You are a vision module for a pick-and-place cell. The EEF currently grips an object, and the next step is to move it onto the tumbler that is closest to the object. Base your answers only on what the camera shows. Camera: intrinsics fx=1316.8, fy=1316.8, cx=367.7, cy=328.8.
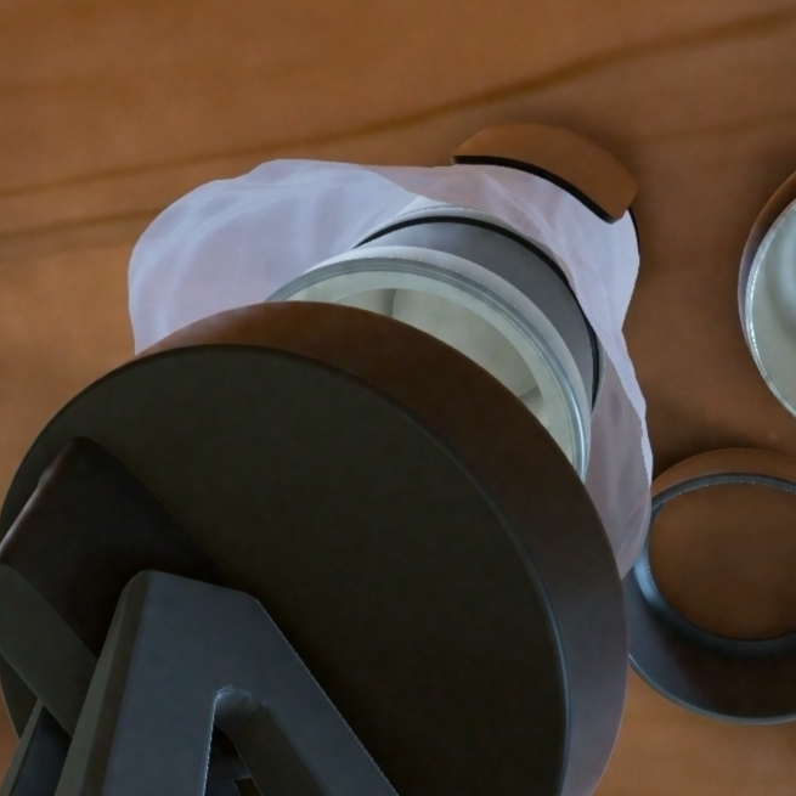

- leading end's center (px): [318, 609]
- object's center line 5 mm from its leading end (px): [299, 625]
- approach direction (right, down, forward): [0.27, -0.29, 0.92]
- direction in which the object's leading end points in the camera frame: [0.40, -0.16, 0.90]
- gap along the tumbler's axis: 79.4 mm
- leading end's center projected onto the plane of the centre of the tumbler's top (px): [457, 390]
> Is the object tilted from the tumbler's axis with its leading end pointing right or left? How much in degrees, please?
right, 8°
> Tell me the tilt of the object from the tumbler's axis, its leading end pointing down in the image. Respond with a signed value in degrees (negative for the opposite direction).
+6
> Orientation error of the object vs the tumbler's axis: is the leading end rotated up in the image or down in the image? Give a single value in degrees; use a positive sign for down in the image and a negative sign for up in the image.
+6
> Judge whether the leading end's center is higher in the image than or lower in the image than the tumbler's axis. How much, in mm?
higher, 12.1 mm
